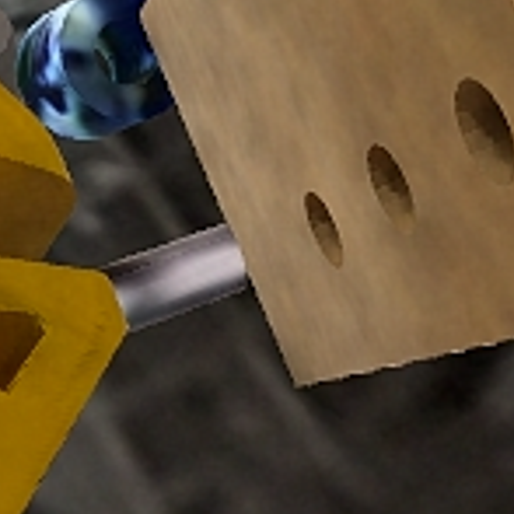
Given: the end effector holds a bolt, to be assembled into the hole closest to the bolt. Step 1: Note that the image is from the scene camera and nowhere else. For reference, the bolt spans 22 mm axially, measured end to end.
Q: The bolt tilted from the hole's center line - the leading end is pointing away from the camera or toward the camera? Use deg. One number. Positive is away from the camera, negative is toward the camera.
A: -1
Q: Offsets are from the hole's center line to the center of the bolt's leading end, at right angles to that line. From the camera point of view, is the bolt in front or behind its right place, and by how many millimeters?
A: In front, 2.5 mm
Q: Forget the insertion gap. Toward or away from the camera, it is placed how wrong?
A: Too much toward the camera
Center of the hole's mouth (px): (391, 189)
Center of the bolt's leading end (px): (234, 256)
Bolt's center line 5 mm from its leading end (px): (167, 280)
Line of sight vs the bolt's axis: 78°
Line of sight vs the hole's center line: 71°
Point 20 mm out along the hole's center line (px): (150, 295)
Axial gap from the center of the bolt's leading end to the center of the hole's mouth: 14.0 mm
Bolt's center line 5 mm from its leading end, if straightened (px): (169, 285)
